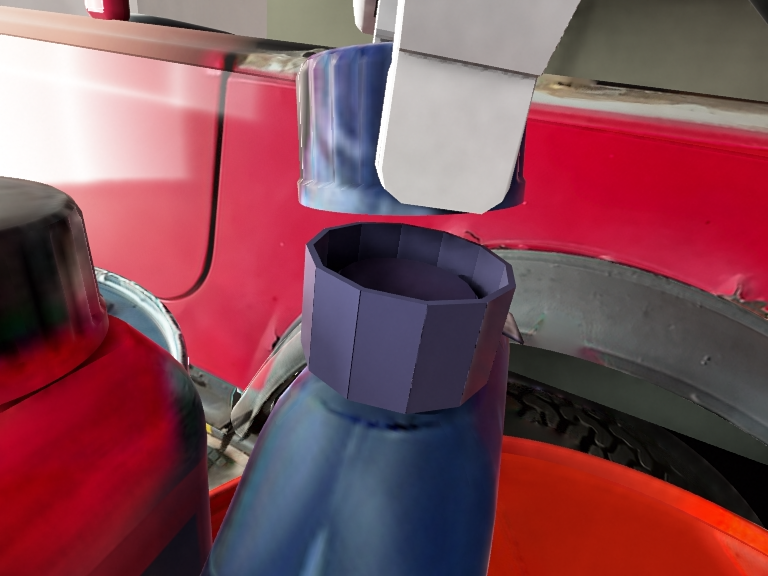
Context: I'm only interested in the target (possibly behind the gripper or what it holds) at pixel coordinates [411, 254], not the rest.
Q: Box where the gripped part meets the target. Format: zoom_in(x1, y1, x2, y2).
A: zoom_in(270, 30, 650, 410)
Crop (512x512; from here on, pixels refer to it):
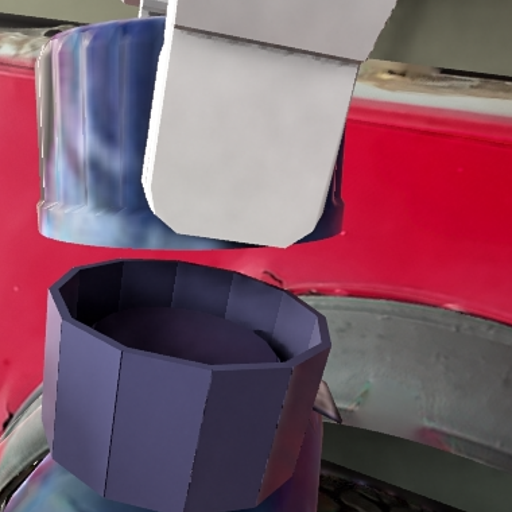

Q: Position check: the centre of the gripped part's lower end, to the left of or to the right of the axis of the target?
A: left

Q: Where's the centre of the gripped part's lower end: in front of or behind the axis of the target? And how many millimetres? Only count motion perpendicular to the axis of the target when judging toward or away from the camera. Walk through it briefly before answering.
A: Lower end at (188, 225), target at (191, 302)
Gap along the axis ≈ 8.6 mm
Pushed straight on, it lands at (180, 274)
Its miss has a component of 25.8 px away from the viewer
Scale that way ≈ 2.05 px/mm
Offset = 25.8 / 2.05 = 12.6 mm
Final answer: behind, 12.6 mm

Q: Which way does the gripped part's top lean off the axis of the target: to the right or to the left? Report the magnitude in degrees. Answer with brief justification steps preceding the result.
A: Lower end at (188, 225)
10 mm back along its center line: (188, 161)
If it were straight, that would be at (198, 162)
The difference has a component of 9.8 px to the left
At about 6.31 px/mm, that's 9.8 / 6.31 = 1.6 mm
Its top leans asin(1.6 / 10) = 9° that way, so its lower end points to the right
Final answer: left, 9°

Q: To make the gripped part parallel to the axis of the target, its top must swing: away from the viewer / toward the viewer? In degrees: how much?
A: toward, 6°

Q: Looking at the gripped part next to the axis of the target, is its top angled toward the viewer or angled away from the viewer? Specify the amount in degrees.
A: away, 6°

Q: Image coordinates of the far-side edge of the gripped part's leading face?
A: (194, 210)

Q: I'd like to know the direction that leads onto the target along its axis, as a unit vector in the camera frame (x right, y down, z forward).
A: [-0.13, 0.89, 0.43]

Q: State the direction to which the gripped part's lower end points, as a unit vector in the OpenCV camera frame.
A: [0.01, 0.94, 0.33]

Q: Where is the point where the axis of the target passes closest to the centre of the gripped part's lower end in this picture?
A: (200, 247)
